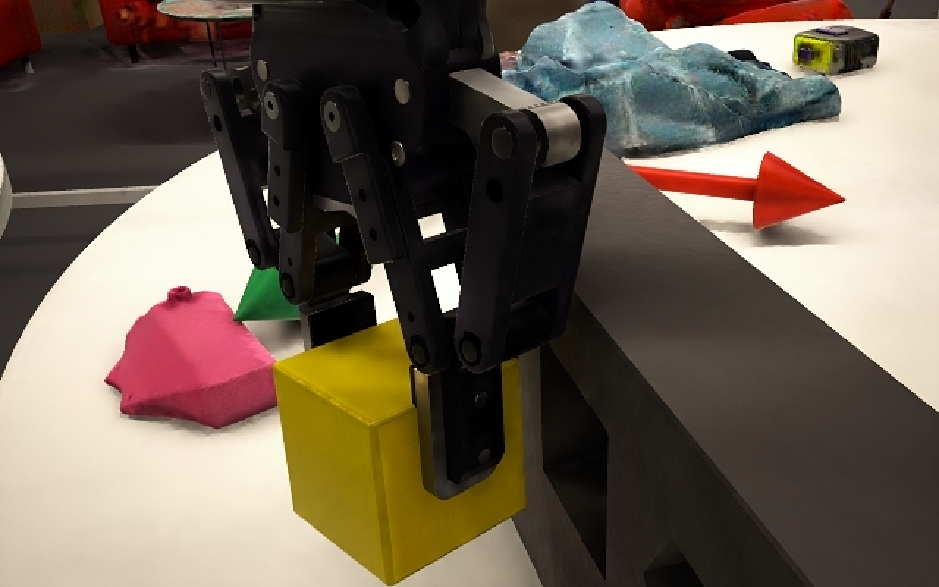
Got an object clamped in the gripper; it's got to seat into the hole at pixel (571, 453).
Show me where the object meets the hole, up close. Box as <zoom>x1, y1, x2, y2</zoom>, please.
<zoom>240, 107, 720, 587</zoom>
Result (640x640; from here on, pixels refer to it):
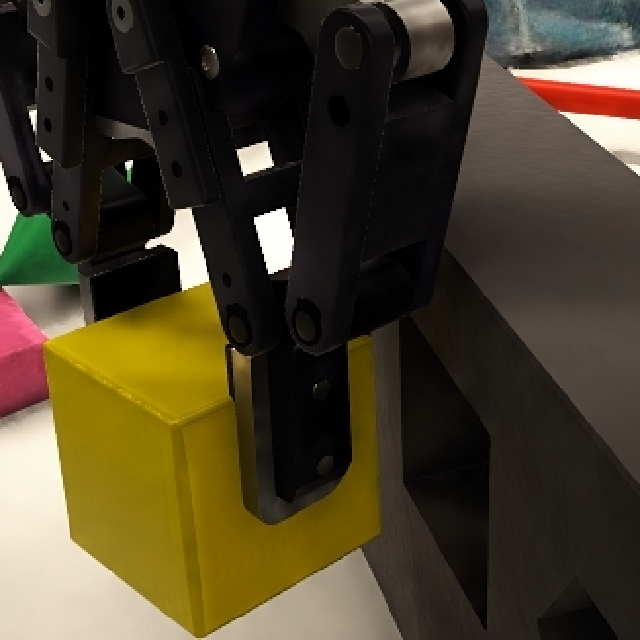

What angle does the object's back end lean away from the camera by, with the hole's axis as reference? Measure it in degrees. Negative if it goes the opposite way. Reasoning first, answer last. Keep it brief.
If it were straight, the object would be seen about 79° from end-on
It's seen about 57° from end-on
Its back end leans 79 - 57 = 22° closer to the camera, so its leading end points farther from the camera
Answer: -22

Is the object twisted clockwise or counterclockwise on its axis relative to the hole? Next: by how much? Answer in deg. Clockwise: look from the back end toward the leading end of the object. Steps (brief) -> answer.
Across its leading end, its midline runs from [299, 300] to [311, 494]
Matched to the hole, that would run from [307, 304] to [303, 489]
So it's rolled about 6° counterclockwise
Answer: 6° counterclockwise

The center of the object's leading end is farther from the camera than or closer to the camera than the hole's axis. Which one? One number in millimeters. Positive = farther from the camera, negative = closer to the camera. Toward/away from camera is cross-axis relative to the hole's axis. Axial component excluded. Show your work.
Leading end at [305, 400], hole at [441, 461]
Gap along the axis ≈ 21.8 mm
Pushed straight in, it lands at [397, 381]
Its miss has a component of 24.8 px farther from the camera
Scale that way ≈ 1.23 px/mm
Offset = 24.8 / 1.23 = 20.2 mm
Answer: 20.2
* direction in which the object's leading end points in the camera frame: [0.76, -0.28, 0.59]
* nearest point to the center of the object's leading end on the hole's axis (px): [341, 484]
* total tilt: 26°
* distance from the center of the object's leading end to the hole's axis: 27.6 mm
